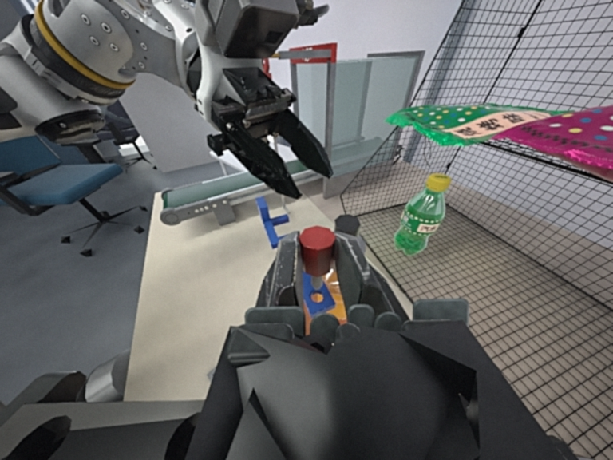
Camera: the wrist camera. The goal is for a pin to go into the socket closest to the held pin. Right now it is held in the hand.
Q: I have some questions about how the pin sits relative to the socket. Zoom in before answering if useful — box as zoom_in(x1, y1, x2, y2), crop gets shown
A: zoom_in(270, 230, 370, 330)
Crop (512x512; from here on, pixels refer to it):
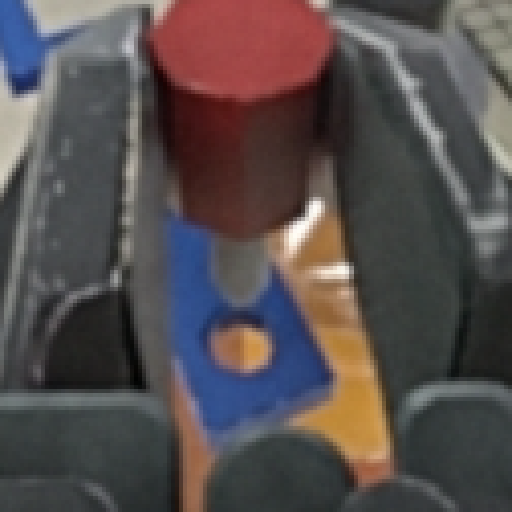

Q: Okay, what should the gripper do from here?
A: Tilt the pin's top 5° closer to the camera, pivoting on its leading end. Then push it straight in.
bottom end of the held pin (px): (240, 292)
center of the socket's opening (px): (241, 336)
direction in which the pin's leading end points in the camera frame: [0.03, 0.78, 0.62]
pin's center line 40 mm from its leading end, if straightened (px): (242, 71)
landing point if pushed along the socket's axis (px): (240, 337)
